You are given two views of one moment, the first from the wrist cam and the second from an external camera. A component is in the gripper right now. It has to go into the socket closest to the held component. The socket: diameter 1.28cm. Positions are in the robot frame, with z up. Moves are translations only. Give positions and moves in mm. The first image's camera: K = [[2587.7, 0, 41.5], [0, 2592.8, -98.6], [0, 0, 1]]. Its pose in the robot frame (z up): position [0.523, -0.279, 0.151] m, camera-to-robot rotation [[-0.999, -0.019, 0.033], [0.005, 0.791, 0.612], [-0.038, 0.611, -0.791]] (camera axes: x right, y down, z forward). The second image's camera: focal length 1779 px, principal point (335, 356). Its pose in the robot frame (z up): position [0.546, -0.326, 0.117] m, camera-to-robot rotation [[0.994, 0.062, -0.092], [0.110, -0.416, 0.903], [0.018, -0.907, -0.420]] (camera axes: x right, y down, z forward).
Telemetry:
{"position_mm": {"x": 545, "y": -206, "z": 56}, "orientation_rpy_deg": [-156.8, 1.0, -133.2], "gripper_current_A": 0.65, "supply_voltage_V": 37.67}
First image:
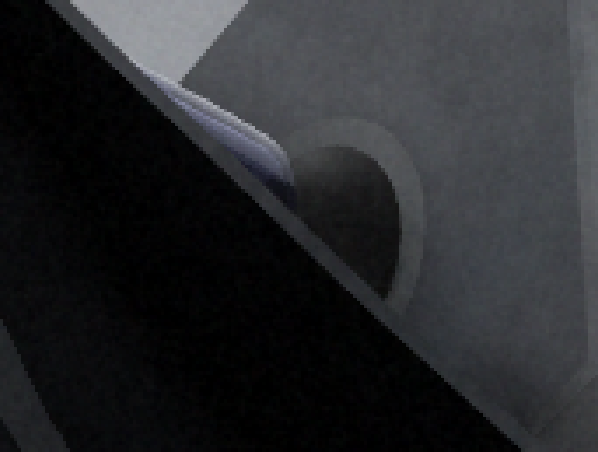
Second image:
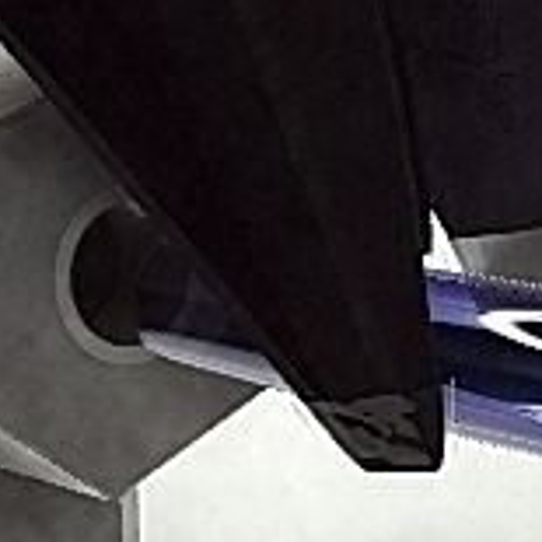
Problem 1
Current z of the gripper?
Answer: 56 mm
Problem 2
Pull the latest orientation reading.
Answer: [-156.8, 1.0, -133.2]
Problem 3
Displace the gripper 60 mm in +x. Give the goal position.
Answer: {"x": 605, "y": -206, "z": 56}
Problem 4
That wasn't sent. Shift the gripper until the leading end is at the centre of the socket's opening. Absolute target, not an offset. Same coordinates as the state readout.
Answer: {"x": 540, "y": -206, "z": 58}
